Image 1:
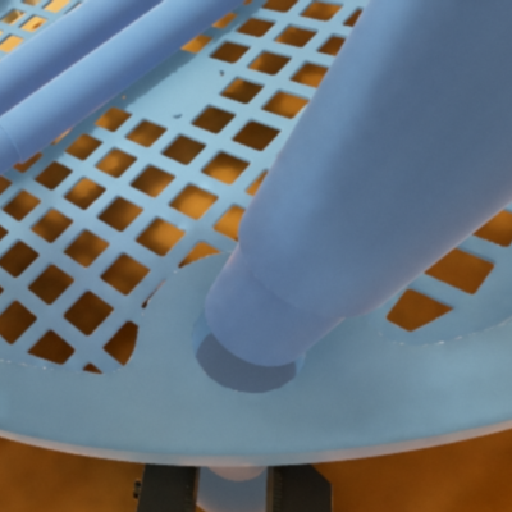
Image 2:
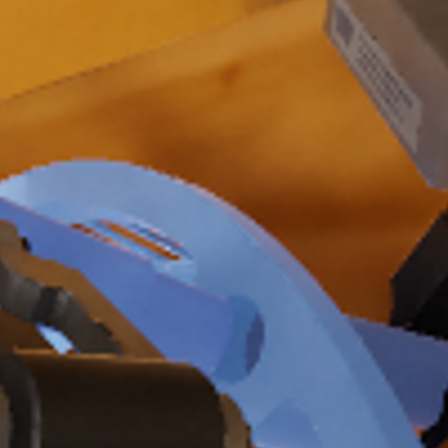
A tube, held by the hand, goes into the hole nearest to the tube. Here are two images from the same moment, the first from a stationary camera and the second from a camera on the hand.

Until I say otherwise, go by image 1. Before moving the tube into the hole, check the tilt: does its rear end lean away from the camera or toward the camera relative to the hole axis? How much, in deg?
away, 8°
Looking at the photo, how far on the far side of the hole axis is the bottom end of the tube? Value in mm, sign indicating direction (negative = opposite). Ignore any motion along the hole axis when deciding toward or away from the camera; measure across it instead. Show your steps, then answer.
Image 1: leading end at (254, 320), hole at (247, 340)
Image 2: leading end at (213, 340), hole at (233, 338)
Let g be the gap along the axis, d the offset away from image 1's camera, and s the offset to the right in image 1
s ≈ 0.7 mm
In image 1 it looks 3.7 mm out along the axis: 0.41 g + 0.91 d - 0.01 s = 3.7
In image 2 it looks 4.1 mm out along the axis: 0.75 g + 0.5 d + 0.44 s = 4.1
Solving: g = 3.3 mm, d = 2.6 mm
Final answer: 2.6
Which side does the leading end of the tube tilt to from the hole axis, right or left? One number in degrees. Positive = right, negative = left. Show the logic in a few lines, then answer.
Leading end at (254, 320)
30 mm back along its center line: (356, 201)
If it were straight, that would be at (270, 211)
The difference has a component of 86.2 px right
At about 9.31 px/mm, that's 86.2 / 9.31 = 9.3 mm
Its rear end leans asin(9.3 / 30) = 18° that way, so its leading end points left
Final answer: -18
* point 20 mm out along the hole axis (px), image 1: (254, 284)
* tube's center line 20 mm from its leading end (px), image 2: (131, 306)
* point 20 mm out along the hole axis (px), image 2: (161, 322)
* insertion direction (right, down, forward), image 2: [0.78, 0.33, 0.54]
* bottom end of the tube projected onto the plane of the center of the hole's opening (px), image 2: (224, 342)
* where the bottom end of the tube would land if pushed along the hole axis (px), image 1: (253, 328)
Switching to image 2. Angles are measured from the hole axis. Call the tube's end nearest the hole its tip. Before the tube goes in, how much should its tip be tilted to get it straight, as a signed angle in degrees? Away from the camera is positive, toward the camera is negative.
+18°
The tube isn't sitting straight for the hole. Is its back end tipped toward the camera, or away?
Away
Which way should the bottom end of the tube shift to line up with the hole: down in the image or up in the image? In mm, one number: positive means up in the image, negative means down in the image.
1.2
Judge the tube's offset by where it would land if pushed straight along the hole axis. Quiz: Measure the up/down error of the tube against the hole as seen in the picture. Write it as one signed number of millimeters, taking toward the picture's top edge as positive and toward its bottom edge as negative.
-1.2 mm
